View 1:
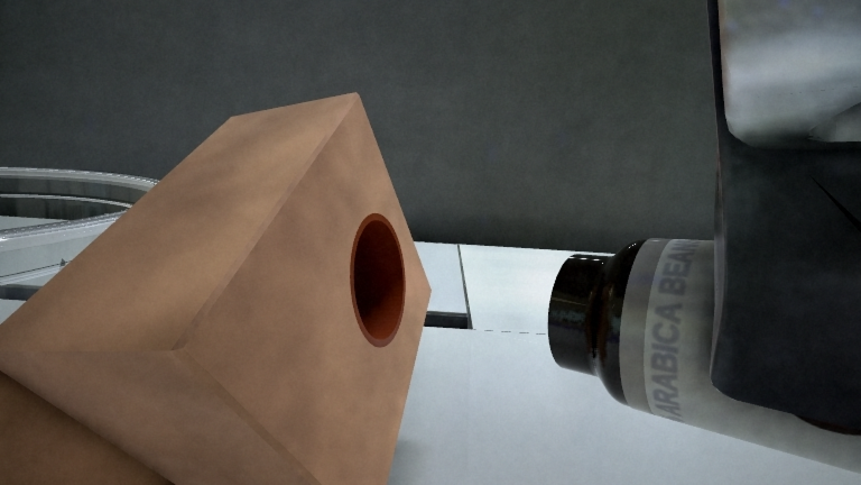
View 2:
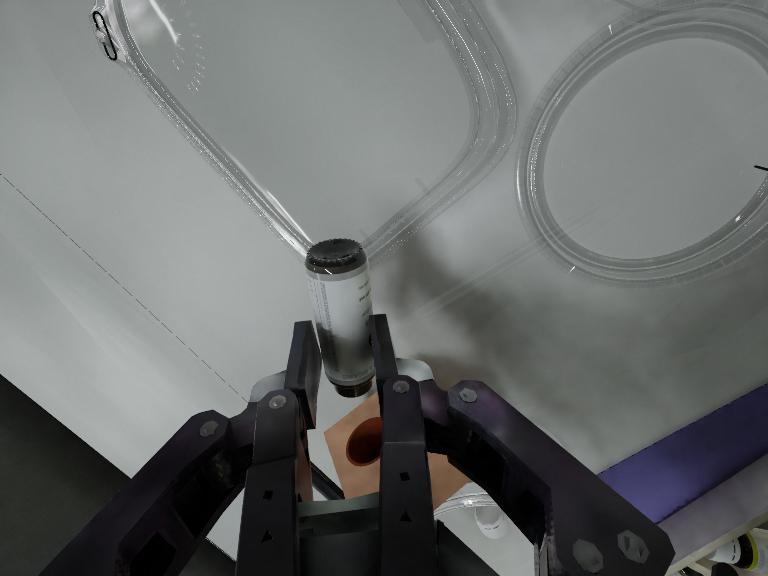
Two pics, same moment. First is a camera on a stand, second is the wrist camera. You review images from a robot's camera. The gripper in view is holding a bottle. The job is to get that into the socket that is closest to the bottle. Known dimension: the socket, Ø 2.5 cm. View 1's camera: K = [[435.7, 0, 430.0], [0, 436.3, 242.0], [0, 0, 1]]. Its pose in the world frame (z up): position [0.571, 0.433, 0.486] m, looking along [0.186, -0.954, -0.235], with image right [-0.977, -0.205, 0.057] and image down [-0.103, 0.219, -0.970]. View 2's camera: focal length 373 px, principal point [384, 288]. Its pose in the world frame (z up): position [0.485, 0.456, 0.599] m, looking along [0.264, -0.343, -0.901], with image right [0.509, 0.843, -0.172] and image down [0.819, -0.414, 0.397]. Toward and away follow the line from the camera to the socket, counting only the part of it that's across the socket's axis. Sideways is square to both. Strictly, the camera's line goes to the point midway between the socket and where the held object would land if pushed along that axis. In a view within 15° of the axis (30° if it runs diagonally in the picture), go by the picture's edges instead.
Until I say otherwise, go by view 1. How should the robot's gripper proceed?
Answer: Swing the bottle's tail end 9.2° up in the image and 23.2° farther from the camera, pivoting on its leading end. Shift the bottle 7.1 mm up in the image and 11.0 mm farther from the camera. Then slide it straight in.
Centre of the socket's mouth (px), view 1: [381, 279]
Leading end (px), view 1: [573, 310]
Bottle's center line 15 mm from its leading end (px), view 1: [679, 327]
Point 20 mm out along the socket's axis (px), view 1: [474, 274]
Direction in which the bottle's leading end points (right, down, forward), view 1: [-0.75, -0.05, 0.66]
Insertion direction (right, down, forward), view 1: [-0.95, 0.07, 0.30]
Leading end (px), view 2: [353, 382]
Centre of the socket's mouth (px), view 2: [368, 440]
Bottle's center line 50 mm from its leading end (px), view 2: [341, 294]
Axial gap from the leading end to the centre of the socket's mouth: 38.1 mm
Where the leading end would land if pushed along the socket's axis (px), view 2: [390, 429]
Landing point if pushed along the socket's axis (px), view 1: [358, 316]
